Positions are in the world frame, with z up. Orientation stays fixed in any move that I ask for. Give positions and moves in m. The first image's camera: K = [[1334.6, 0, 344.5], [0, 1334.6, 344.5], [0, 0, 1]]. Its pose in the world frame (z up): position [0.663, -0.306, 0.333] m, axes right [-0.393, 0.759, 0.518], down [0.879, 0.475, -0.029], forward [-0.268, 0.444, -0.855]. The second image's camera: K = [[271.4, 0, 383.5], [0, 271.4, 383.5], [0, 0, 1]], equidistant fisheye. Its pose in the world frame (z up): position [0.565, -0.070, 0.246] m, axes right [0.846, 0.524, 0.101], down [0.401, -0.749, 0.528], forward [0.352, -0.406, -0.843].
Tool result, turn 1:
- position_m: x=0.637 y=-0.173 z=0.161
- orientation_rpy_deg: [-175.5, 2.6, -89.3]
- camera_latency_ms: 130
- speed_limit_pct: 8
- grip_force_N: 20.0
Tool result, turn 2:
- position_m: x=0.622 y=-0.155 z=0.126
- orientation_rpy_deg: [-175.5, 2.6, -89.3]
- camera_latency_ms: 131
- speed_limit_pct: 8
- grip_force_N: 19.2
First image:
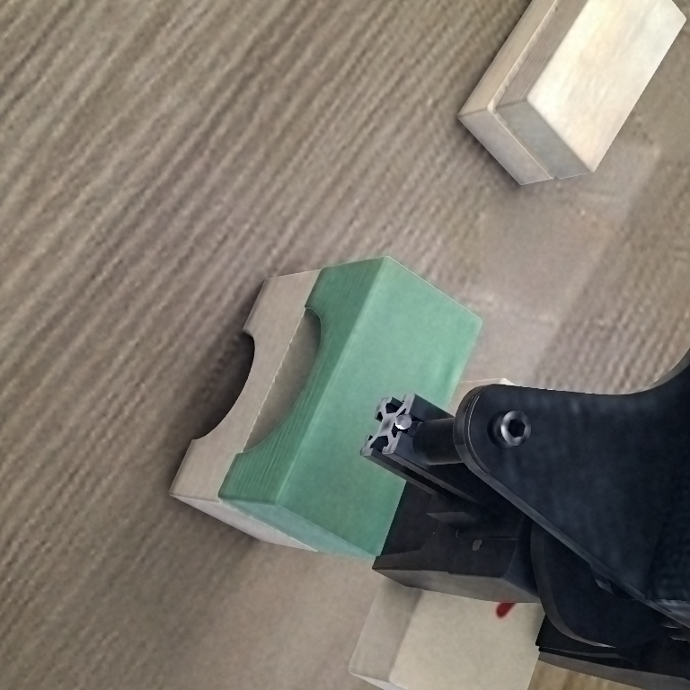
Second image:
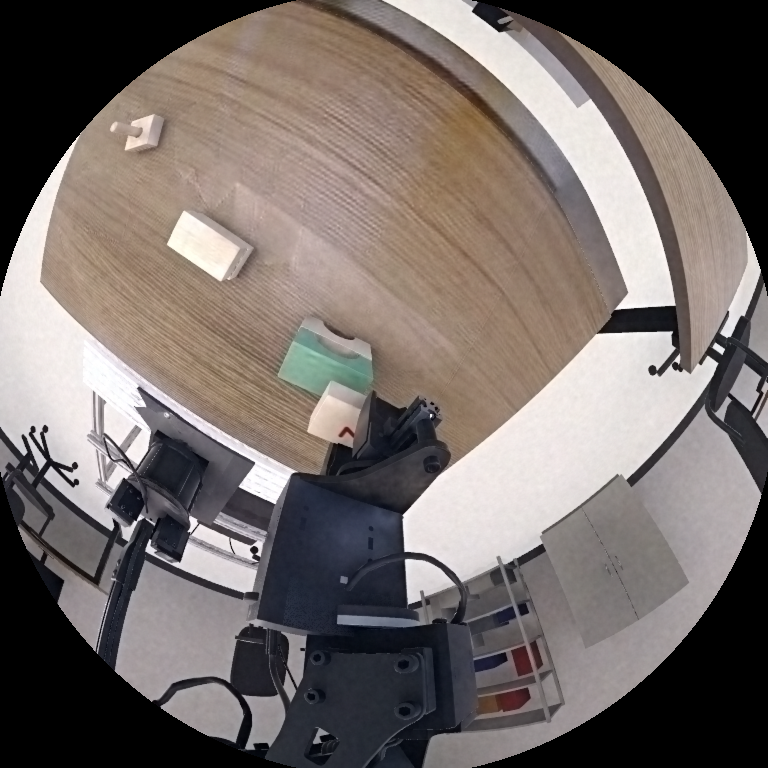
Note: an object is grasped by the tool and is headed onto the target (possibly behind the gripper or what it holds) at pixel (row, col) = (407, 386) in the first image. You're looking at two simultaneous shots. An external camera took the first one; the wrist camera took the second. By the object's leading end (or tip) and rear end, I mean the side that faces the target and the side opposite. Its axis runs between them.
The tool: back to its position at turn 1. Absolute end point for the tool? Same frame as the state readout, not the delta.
x=0.637 y=-0.173 z=0.161
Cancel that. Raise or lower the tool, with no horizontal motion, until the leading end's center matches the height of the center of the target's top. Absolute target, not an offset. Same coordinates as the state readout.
x=0.622 y=-0.155 z=0.090
